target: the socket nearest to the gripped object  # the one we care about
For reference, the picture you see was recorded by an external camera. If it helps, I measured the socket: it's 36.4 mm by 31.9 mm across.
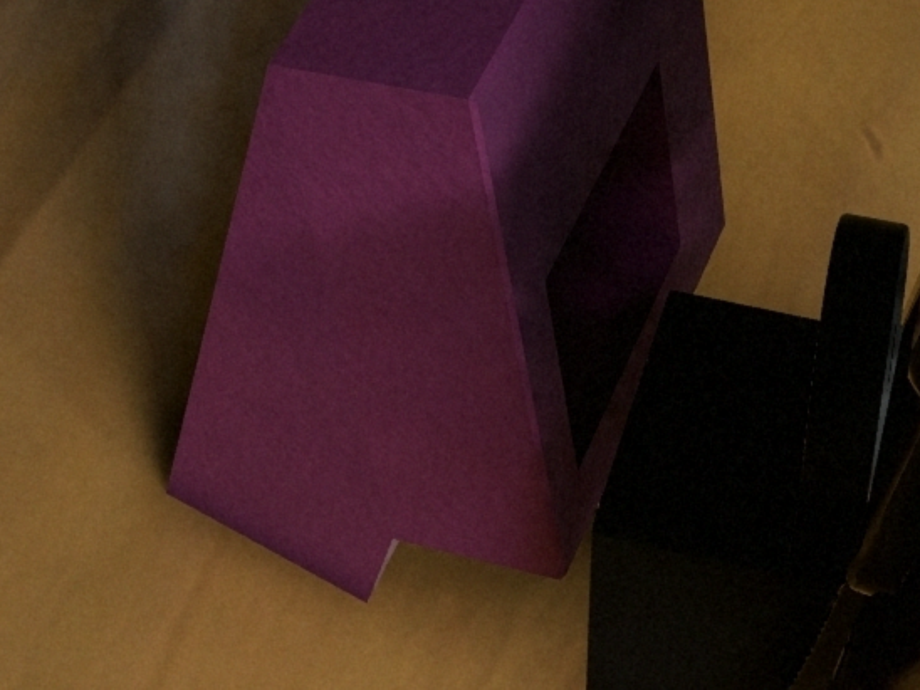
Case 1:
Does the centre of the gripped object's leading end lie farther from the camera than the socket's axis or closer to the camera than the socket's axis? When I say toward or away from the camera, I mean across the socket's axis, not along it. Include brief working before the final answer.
Leading end at (625, 489), socket at (618, 264)
Gap along the axis ≈ 7.8 mm
Pushed straight in, it lands at (561, 475)
Its miss has a component of 12.3 px closer to the camera
Scale that way ≈ 2.69 px/mm
Offset = 12.3 / 2.69 = 4.6 mm
Final answer: Closer
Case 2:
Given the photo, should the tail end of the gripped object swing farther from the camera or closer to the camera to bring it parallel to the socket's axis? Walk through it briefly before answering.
If it were straight, the gripped object would be seen about 74° from end-on
It's seen about 82° from end-on
Its tail end leans 82 - 74 = 8° farther from the camera, so its leading end points closer to the camera
Final answer: Closer
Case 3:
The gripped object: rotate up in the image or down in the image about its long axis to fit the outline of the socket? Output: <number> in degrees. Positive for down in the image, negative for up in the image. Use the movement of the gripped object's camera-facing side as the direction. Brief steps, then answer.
Across its leading end, its midline runs from (585, 615) to (662, 374)
Matched to the socket, that would run from (585, 618) to (662, 371)
So it's rolled about 1° up in the image
Final answer: 1
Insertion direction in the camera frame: [-0.92, -0.18, 0.36]
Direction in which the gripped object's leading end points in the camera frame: [-0.96, -0.19, 0.21]
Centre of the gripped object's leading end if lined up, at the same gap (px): (682, 276)
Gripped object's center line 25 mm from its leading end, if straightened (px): (842, 540)
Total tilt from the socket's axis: 9°
